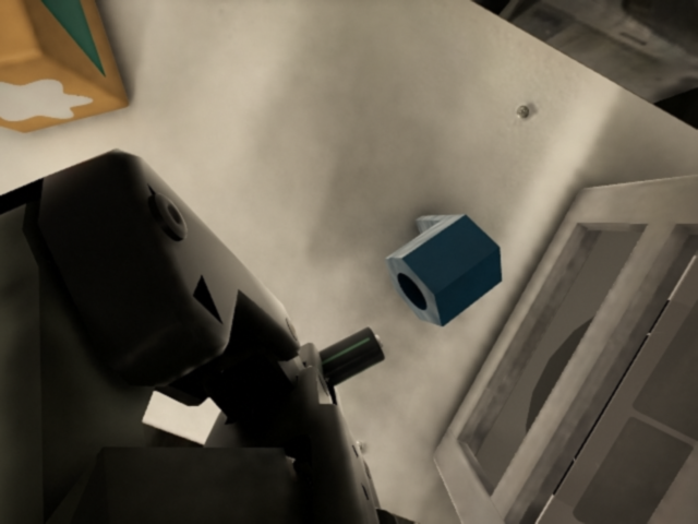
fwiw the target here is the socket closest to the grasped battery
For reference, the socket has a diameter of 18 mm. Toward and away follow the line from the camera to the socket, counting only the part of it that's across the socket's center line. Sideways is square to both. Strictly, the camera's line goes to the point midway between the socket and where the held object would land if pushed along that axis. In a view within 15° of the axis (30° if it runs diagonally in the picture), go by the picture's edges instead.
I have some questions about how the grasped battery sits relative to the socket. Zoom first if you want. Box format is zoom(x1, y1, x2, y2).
zoom(340, 240, 510, 410)
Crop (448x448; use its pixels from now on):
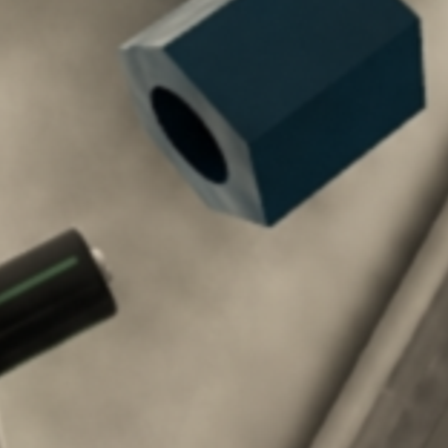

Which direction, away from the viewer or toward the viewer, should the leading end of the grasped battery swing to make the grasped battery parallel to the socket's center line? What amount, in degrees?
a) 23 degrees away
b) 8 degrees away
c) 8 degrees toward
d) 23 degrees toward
b

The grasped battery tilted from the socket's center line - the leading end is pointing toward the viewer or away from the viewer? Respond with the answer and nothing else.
Toward

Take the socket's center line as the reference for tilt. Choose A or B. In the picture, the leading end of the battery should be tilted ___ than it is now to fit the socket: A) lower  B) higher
B

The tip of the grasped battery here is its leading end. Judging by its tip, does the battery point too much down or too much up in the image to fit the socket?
down

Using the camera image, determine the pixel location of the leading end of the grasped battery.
(105, 263)

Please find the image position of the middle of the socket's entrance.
(188, 135)

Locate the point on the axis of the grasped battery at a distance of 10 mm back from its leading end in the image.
(44, 294)

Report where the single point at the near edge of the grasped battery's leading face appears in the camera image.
(107, 262)

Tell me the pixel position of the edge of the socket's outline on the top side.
(152, 88)

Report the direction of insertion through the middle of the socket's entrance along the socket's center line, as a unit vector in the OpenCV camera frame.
[0.81, -0.53, 0.23]

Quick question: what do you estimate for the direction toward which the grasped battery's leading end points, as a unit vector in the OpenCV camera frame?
[0.90, -0.44, 0.07]

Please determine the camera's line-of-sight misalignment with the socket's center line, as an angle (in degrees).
71

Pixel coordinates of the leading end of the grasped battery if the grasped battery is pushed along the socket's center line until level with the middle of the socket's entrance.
(220, 178)

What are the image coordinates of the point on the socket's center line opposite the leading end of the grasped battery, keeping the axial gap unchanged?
(73, 218)
